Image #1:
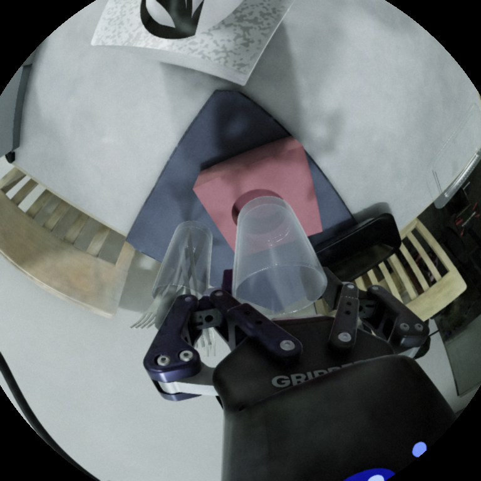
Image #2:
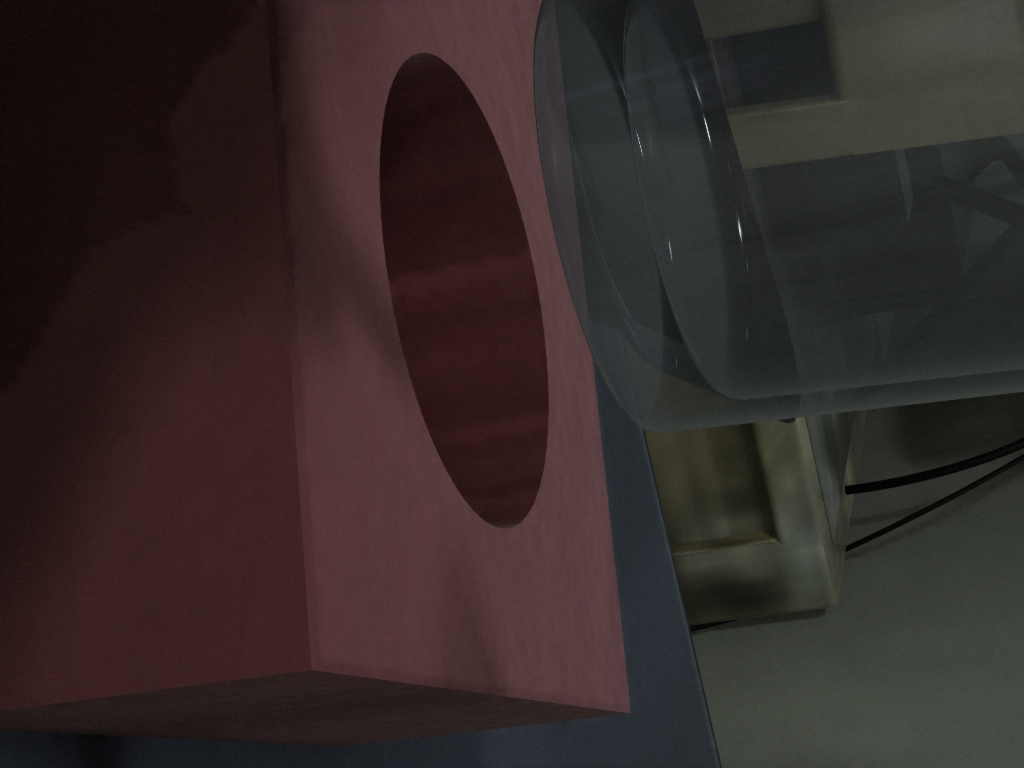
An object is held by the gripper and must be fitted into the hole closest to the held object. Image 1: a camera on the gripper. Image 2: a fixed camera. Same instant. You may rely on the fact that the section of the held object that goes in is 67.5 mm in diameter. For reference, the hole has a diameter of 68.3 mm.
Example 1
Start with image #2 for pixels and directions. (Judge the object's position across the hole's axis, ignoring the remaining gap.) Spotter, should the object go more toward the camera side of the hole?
No
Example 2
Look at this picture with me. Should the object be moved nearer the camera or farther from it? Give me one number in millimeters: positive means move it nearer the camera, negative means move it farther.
-0.8 mm
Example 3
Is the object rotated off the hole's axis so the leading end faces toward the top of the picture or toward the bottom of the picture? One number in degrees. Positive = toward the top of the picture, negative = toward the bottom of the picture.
-1
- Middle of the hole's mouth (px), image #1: (259, 213)
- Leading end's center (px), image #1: (266, 220)
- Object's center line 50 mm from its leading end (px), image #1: (272, 251)
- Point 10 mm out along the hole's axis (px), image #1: (260, 218)
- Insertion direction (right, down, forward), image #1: [-0.01, -0.68, 0.73]
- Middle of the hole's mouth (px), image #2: (473, 290)
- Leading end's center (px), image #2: (603, 208)
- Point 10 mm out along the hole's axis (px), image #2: (539, 278)
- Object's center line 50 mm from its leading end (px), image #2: (967, 129)
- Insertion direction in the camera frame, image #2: [-0.94, 0.16, 0.29]
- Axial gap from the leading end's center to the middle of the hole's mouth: 21.2 mm
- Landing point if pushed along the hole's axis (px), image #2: (460, 236)
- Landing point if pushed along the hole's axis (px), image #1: (264, 209)
